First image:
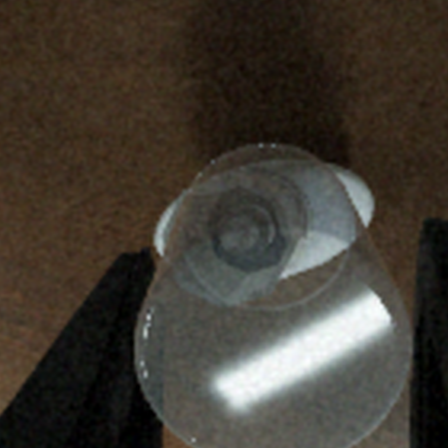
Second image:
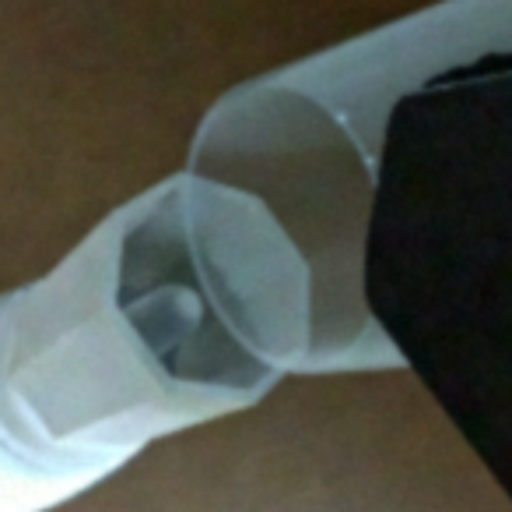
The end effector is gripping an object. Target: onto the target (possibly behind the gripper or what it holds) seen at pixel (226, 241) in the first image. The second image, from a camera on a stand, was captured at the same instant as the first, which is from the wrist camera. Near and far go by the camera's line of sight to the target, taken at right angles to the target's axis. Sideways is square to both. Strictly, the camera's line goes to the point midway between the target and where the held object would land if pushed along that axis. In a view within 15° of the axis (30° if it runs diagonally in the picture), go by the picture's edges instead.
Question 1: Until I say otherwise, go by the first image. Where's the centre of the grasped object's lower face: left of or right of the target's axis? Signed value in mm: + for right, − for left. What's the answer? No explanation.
8.5
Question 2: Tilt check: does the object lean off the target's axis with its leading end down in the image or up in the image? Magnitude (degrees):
12.7 degrees up
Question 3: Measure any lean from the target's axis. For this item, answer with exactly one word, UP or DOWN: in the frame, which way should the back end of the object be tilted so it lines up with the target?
UP
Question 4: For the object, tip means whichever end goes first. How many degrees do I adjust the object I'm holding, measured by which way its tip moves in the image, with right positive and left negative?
7.4°
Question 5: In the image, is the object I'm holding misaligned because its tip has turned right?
No
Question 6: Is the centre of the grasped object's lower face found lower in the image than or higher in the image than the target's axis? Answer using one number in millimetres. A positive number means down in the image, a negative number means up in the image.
-2.8
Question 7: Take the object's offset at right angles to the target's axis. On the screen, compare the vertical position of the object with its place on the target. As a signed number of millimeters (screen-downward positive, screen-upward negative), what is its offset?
-2.8 mm
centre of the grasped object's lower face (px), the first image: (267, 230)
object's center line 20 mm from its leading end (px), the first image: (269, 272)
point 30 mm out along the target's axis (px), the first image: (187, 264)
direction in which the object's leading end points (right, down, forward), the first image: [0.02, -0.25, 0.97]
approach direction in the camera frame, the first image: [0.16, -0.03, 0.99]
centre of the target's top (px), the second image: (217, 285)
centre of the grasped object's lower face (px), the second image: (301, 225)
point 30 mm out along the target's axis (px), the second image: (408, 168)
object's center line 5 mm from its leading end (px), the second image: (336, 217)
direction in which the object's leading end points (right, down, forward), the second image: [-0.75, 0.09, 0.65]
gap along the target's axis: 6.5 mm
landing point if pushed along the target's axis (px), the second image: (269, 246)
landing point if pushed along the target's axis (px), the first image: (271, 227)
